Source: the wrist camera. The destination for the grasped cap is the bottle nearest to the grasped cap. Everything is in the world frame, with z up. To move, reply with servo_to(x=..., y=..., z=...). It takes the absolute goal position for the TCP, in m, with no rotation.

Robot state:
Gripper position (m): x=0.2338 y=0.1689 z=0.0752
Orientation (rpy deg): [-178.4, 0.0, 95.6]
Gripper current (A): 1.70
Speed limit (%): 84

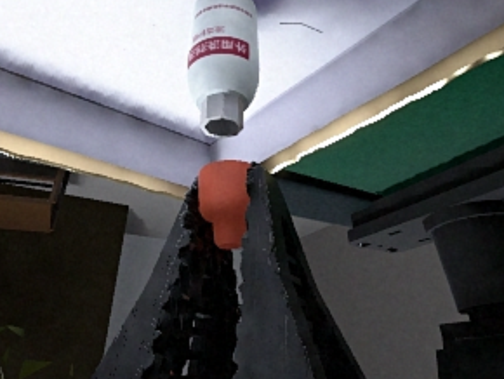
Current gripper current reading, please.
1.70 A
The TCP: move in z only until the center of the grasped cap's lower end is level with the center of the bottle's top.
servo_to(x=0.2338, y=0.1689, z=0.0618)
